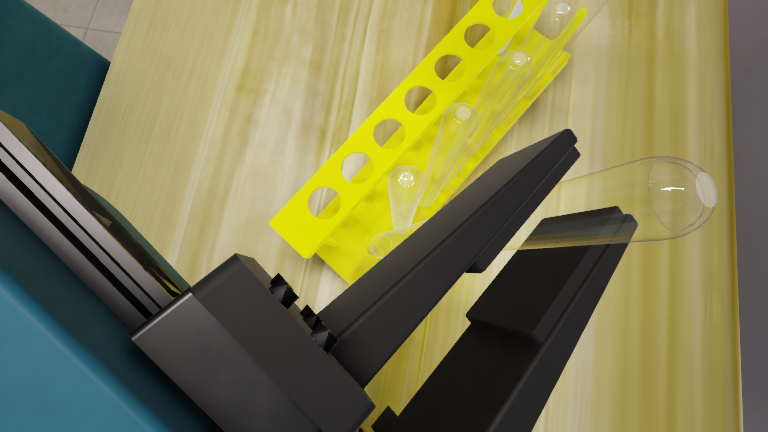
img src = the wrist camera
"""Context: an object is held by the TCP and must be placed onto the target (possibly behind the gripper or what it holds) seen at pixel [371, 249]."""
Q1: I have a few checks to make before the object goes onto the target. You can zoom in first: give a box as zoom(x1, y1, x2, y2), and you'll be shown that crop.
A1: zoom(340, 190, 440, 290)
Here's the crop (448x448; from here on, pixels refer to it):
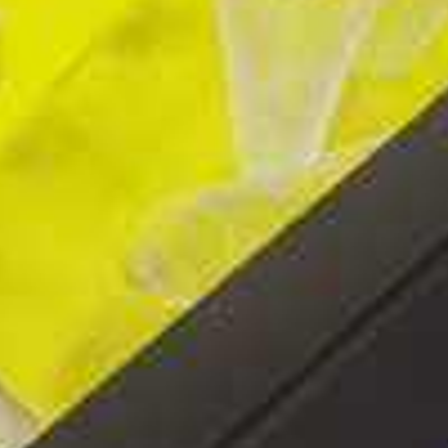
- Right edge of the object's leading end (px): [236, 252]
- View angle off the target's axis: 6°
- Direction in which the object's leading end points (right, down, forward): [-0.35, 0.15, 0.92]
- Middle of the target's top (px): [140, 265]
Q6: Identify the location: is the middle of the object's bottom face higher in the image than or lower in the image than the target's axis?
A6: Higher
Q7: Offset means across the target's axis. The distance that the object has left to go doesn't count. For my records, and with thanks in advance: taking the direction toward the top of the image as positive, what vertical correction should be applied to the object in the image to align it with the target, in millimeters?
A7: -1.7 mm
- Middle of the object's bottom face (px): [186, 250]
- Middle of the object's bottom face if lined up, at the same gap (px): [137, 263]
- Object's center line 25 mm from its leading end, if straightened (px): [177, 236]
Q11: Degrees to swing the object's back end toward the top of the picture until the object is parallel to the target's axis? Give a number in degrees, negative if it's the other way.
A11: 0
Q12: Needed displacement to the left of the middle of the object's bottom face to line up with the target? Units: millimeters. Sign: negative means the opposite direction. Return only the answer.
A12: 6.8
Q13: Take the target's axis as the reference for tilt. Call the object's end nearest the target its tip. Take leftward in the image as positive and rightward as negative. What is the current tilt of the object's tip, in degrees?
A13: 23°
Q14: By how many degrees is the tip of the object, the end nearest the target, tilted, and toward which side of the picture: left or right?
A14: 23° to the left
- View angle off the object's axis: 20°
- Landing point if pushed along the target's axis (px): [188, 253]
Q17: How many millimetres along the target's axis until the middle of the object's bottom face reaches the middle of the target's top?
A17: Can't tell exactly when looking along the axis: roughly 1 to 21 mm. A look from the side would help.
